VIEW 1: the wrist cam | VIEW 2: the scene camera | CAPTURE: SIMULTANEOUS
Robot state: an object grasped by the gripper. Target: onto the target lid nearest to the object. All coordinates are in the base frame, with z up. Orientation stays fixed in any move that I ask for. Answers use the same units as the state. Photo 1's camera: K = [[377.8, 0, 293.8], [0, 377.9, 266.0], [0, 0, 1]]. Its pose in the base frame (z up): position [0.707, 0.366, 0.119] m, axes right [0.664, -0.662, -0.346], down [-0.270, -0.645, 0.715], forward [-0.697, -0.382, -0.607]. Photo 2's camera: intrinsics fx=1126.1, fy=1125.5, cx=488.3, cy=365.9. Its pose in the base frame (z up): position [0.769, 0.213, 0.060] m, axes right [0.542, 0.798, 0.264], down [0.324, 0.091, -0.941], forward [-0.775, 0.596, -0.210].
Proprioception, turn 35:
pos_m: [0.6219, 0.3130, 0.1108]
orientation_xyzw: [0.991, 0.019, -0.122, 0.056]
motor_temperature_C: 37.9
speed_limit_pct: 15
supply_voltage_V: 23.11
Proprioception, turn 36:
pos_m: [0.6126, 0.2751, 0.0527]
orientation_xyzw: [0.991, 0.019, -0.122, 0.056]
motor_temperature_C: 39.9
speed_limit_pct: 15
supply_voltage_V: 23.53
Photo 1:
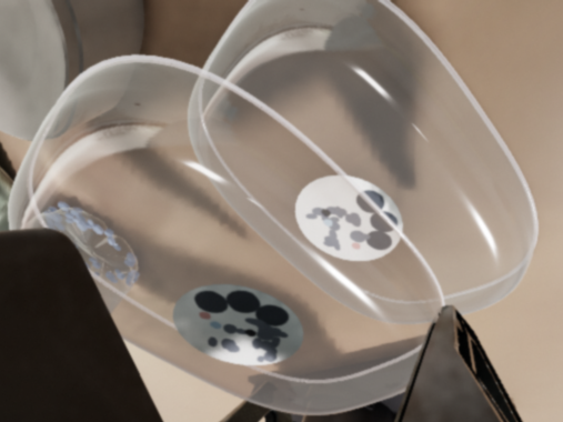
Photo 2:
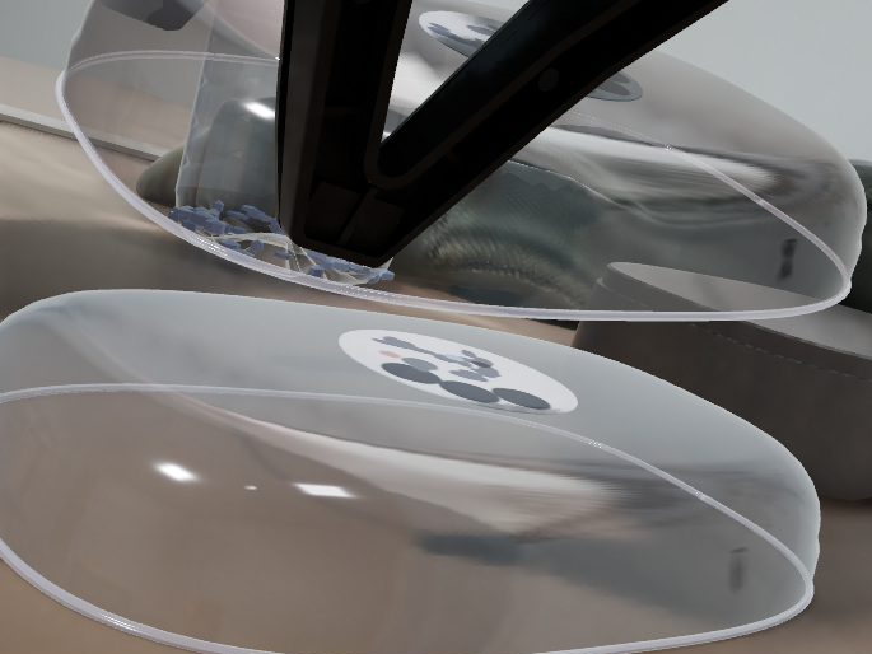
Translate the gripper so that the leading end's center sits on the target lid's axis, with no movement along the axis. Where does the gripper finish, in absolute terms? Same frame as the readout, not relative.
[0.6343, 0.2631, 0.0527]
